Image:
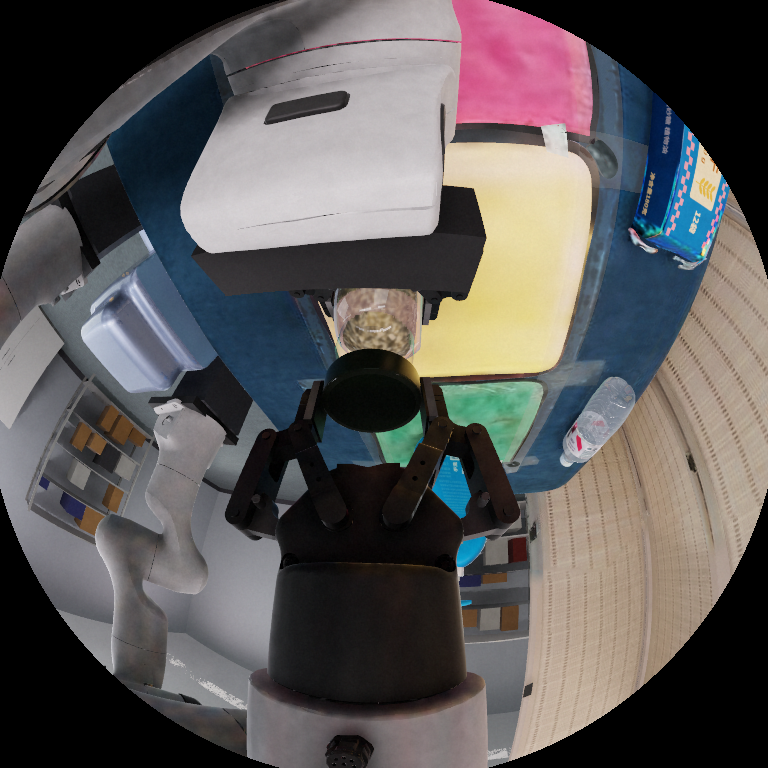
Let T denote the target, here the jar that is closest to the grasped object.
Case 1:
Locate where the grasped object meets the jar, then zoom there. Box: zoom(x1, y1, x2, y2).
zoom(290, 310, 460, 480)
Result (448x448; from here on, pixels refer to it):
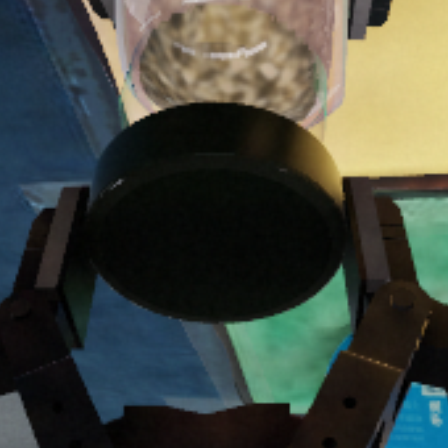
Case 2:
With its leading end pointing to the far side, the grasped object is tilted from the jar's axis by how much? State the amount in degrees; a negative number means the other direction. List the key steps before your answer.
If it were straight, the grasped object would be seen about 50° from end-on
It's seen about 46° from end-on
Its rear end leans 50 - 46 = 4° to the near side, so its leading end points to the far side
Final answer: 4
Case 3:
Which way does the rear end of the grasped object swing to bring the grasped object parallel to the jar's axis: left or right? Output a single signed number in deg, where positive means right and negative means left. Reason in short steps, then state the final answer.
Leading end at (216, 198)
10 mm back along its center line: (216, 227)
If it were straight, that would be at (212, 228)
The difference has a component of 3.7 px right
At about 4.0 px/mm, that's 3.7 / 4.0 = 0.9 mm
Its rear end leans asin(0.9 / 10) = 5° that way, so its leading end points left
Final answer: -5
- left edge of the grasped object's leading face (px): (92, 185)
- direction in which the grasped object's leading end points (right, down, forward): [-0.01, -0.72, 0.69]
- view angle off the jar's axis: 43 degrees
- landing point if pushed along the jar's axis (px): (233, 98)
